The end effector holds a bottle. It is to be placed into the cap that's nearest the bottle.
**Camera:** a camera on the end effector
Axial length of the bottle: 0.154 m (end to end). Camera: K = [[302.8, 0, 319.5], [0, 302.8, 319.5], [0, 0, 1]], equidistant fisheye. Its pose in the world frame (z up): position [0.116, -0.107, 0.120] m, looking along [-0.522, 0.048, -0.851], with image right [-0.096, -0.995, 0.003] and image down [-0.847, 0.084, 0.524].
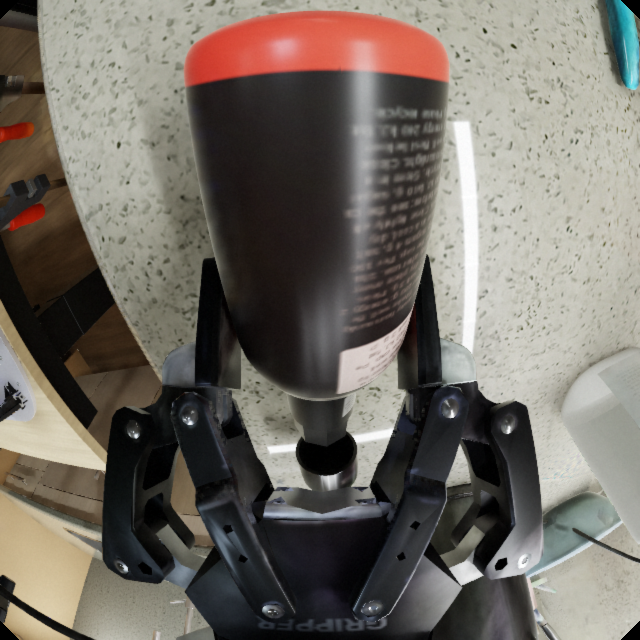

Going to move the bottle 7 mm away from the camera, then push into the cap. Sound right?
Not yet. That move goes the wrong way. Tilt the bottle's tail end 3° left and 17° away from the camera, pivoting on its leading end. Move the bottle 7 mm towards the camera. Then guide it straight in.
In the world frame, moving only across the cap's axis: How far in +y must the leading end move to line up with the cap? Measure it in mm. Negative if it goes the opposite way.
-1
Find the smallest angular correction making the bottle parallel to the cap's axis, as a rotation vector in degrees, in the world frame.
[0, 16, 4]
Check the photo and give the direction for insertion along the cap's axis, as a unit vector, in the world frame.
[-1.00, 0.00, 0.02]
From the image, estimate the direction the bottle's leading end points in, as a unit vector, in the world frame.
[-0.96, 0.08, -0.26]
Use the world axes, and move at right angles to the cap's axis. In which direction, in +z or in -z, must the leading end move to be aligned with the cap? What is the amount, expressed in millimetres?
+z, 7 mm
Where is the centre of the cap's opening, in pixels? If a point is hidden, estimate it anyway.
x=326, y=449
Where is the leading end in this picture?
x=322, y=421
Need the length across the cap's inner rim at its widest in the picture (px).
55 px
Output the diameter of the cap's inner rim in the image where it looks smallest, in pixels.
43 px
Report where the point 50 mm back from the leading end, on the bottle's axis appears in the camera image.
x=320, y=366
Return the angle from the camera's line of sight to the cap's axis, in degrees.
35°
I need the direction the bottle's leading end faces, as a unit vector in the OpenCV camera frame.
[0.02, 0.69, 0.73]
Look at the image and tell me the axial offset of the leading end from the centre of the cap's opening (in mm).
16 mm
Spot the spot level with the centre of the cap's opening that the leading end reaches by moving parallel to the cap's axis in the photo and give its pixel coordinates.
x=324, y=439
